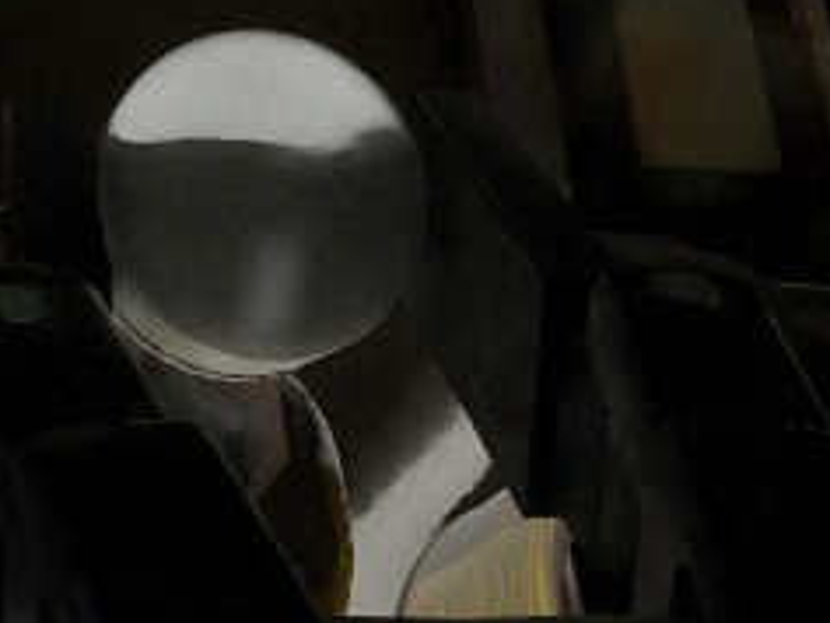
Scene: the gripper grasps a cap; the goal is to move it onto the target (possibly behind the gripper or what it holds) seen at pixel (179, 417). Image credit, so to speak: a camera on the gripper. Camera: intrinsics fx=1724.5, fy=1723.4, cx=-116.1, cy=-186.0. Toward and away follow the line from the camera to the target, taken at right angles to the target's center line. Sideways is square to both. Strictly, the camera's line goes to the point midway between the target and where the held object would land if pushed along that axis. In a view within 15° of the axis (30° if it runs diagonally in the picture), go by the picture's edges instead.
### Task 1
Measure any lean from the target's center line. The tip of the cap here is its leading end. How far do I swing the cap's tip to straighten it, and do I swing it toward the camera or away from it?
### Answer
10.1°, toward the camera
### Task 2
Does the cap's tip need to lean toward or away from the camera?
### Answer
It needs to lean toward the camera.
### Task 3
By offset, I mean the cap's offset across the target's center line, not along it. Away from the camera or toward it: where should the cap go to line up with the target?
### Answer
Toward it
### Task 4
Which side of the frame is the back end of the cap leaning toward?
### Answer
Right
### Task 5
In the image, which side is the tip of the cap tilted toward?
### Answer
Left
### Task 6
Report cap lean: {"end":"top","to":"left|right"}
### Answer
{"end":"top","to":"right"}
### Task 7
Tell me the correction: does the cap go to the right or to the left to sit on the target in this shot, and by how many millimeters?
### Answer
To the right, 4.8 millimeters
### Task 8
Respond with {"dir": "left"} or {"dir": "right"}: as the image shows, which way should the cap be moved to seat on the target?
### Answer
{"dir": "right"}
